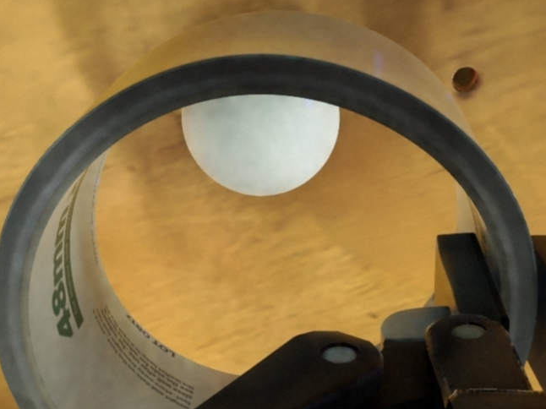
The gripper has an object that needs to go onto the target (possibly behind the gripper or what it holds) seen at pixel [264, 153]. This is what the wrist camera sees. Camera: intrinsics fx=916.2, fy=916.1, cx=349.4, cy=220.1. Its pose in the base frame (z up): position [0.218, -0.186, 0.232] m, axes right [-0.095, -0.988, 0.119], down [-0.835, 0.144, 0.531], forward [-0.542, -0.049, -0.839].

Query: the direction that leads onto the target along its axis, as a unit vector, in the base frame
[0.00, 0.00, -1.00]
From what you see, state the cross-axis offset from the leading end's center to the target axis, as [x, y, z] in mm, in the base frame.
[3.3, 0.7, 0.0]
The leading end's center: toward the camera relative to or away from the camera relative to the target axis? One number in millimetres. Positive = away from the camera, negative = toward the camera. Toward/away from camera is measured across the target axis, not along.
3.3
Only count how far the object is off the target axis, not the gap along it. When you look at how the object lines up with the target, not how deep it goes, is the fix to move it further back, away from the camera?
No
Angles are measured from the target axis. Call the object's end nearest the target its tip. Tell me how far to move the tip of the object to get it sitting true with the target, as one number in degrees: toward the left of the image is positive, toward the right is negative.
5°
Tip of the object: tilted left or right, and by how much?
Right by 5°
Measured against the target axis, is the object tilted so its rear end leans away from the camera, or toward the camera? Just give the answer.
toward
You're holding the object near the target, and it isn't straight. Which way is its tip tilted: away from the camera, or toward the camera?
away
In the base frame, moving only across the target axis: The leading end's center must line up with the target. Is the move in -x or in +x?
+x
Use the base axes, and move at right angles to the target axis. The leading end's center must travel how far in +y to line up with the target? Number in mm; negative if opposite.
0.7
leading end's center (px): (274, 218)
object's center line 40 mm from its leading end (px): (262, 297)
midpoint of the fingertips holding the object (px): (496, 279)
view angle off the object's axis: 21°
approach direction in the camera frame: [-0.12, -0.53, 0.84]
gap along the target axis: 24.1 mm
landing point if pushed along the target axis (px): (269, 165)
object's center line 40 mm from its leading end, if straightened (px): (285, 336)
